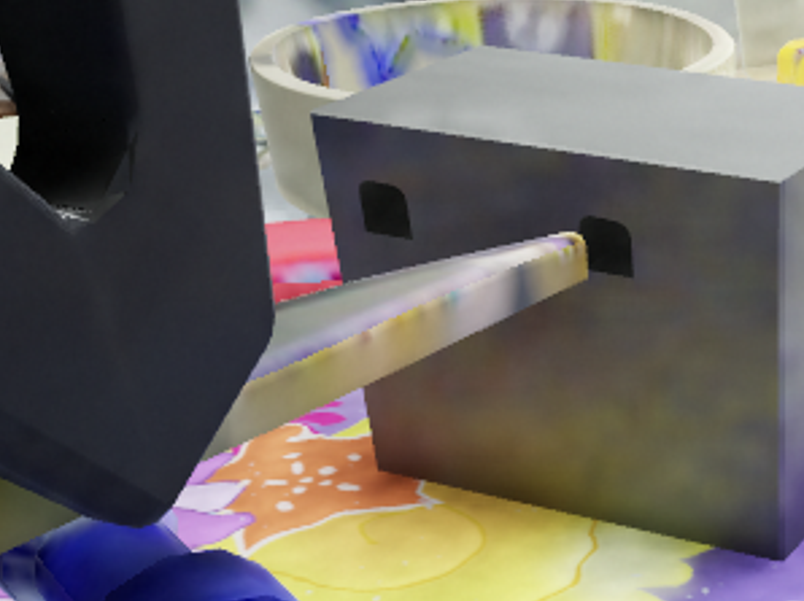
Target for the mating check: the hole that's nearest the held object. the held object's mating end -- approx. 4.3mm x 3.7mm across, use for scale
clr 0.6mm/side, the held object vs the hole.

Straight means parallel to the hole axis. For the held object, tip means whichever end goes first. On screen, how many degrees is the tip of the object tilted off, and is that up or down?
4°, down

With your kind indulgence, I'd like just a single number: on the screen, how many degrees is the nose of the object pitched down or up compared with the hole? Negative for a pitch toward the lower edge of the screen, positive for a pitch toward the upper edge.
-4°

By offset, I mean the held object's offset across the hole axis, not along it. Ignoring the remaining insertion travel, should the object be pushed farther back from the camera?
Yes.

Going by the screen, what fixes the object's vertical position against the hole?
Bring it lower

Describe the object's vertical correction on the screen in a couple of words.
Move it down

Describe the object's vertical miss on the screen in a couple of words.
Too far up

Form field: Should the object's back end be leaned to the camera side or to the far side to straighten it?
The back end should be leaned 10° to the far side.

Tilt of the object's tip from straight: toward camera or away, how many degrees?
Away, 10°

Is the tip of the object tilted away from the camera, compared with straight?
Yes
